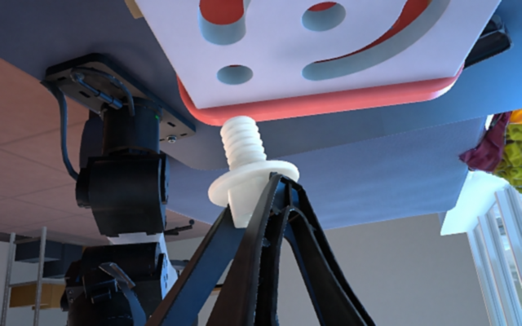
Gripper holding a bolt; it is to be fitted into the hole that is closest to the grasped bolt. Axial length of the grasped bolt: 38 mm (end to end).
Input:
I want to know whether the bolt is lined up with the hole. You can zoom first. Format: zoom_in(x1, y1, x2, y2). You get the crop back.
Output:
zoom_in(70, 0, 310, 240)
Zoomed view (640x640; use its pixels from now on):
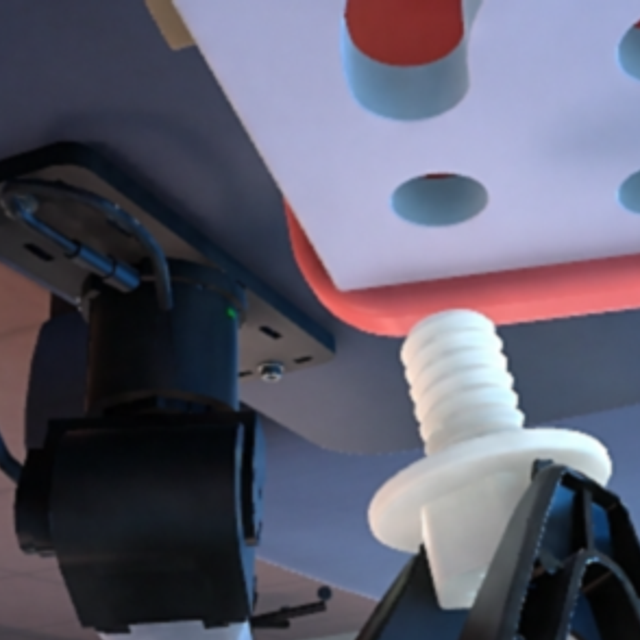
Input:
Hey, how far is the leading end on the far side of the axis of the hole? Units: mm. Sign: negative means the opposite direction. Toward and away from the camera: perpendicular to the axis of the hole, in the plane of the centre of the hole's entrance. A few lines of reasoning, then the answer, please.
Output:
Leading end at (446, 329), hole at (439, 201)
Gap along the axis ≈ 26.7 mm
Pushed straight in, it lands at (434, 169)
Its miss has a component of 31.9 px towards the camera
Scale that way ≈ 3.58 px/mm
Offset = 31.9 / 3.58 = 8.9 mm
Answer: -8.9
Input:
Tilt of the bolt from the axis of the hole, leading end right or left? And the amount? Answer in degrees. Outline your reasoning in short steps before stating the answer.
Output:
Leading end at (446, 329)
30 mm back along its center line: (498, 520)
If it were straight, that would be at (462, 532)
The difference has a component of 37.0 px right
At about 7.54 px/mm, that's 37.0 / 7.54 = 4.9 mm
Its back end leans asin(4.9 / 30) = 9° that way, so its leading end points left
Answer: left, 9 degrees
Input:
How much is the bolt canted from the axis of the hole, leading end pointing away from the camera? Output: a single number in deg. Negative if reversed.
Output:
5
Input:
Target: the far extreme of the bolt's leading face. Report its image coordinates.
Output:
(449, 351)
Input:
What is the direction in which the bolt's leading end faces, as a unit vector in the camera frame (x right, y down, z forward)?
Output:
[-0.25, -0.88, 0.41]
